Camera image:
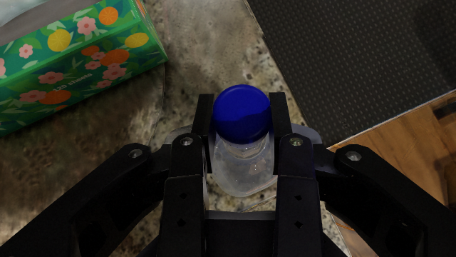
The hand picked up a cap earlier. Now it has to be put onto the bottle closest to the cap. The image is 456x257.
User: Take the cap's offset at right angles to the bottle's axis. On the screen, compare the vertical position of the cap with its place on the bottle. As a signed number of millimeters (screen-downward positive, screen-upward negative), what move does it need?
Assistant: +6 mm
